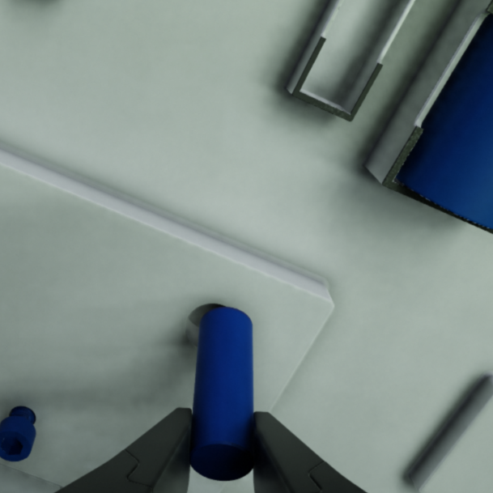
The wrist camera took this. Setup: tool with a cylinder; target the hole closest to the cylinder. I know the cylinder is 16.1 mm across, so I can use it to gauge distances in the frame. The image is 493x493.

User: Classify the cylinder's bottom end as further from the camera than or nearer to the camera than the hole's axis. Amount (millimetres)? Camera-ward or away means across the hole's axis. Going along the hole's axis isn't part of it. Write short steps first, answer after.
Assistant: Leading end at (225, 325), hole at (212, 327)
Gap along the axis ≈ 4.6 mm
Pushed straight in, it lands at (225, 318)
Its miss has a component of 8.4 px nearer to the camera
Scale that way ≈ 2.81 px/mm
Offset = 8.4 / 2.81 = 3.0 mm
Final answer: 3.0 mm nearer

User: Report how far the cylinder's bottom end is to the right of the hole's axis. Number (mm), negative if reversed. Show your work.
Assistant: Leading end at (225, 325), hole at (212, 327)
Gap along the axis ≈ 4.6 mm
Pushed straight in, it lands at (225, 318)
Its miss has a component of 13.7 px to the right
Scale that way ≈ 3.22 px/mm
Offset = 13.7 / 3.22 = 4.3 mm
Final answer: +4.3

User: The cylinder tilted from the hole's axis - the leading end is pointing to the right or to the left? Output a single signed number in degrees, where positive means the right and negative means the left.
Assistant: +6

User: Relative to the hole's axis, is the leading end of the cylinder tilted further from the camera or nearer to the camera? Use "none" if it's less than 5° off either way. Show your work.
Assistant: If it were straight, the cylinder would be seen about 29° from end-on
It's seen about 43° from end-on
Its back end leans 43 - 29 = 14° further from the camera, so its leading end points nearer to the camera
Final answer: nearer

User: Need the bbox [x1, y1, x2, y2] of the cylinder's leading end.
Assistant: [199, 305, 252, 344]

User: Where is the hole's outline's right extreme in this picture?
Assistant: (239, 325)

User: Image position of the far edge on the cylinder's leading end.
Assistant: (228, 344)

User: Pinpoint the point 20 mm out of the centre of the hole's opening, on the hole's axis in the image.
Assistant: (215, 362)

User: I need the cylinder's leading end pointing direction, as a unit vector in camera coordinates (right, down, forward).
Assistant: [0.13, -0.61, 0.78]

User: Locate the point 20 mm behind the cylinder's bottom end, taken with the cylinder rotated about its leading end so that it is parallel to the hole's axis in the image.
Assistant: (230, 360)
